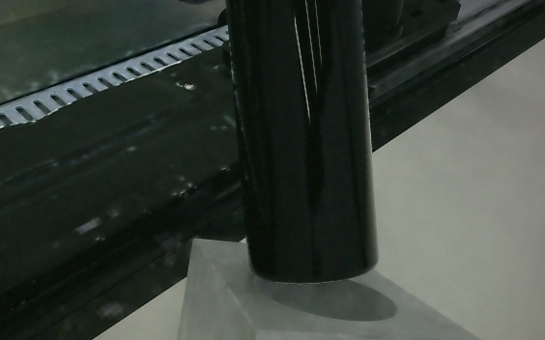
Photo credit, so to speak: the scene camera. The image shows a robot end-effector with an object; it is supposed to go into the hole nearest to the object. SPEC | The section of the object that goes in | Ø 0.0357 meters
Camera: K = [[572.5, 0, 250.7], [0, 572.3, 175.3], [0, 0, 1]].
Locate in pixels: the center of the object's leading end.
(313, 268)
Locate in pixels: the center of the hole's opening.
(324, 292)
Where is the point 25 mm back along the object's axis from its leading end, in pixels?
(306, 177)
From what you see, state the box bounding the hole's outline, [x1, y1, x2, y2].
[253, 269, 397, 321]
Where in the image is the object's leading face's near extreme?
(309, 286)
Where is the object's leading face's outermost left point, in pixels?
(250, 271)
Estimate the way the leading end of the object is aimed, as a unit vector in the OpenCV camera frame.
[0.08, 0.99, 0.07]
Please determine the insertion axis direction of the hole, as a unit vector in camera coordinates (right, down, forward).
[-0.17, 0.98, 0.11]
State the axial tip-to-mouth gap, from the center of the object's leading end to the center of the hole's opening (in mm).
5.8
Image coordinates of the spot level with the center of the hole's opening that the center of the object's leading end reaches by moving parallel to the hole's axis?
(309, 288)
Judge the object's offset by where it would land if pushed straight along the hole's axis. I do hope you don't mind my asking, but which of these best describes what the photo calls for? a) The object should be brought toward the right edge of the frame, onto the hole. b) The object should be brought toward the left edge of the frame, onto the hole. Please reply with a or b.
a
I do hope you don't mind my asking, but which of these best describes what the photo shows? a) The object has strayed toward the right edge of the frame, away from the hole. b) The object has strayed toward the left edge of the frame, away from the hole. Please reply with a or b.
b
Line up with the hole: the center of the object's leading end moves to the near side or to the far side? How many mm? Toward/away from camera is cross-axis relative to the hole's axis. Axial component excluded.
0.6 mm to the near side
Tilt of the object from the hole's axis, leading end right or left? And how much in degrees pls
15° right
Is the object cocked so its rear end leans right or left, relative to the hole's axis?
left
